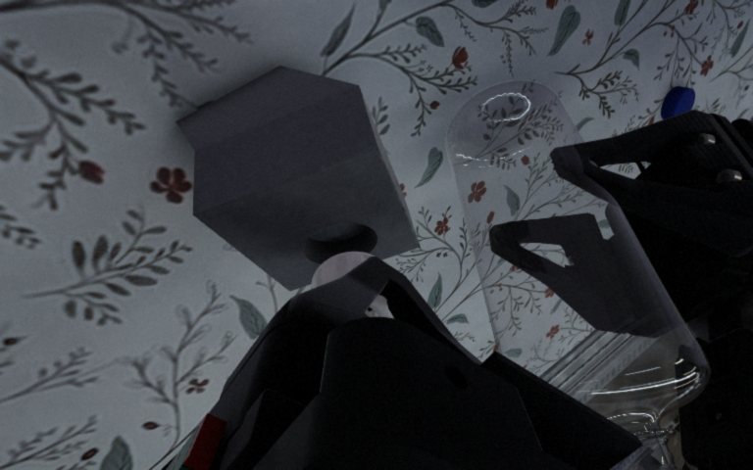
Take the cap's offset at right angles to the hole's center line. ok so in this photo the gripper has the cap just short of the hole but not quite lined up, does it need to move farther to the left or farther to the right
farther to the left
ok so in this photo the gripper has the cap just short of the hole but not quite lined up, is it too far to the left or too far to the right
too far to the right
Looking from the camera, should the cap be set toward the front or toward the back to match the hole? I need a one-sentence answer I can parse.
It should be set toward the back.
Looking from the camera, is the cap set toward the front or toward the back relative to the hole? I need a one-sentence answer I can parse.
It is set toward the front.
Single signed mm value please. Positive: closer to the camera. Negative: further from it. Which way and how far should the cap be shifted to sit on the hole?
-4.3
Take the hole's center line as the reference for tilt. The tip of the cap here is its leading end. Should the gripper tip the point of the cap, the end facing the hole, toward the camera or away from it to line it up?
Toward the camera
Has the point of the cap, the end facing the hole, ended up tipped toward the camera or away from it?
Away from it
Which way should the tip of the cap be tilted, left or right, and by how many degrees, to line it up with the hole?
Left, 1.9 degrees
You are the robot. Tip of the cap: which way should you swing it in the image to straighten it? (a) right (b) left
b
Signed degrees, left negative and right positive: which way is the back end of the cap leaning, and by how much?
-1.9°
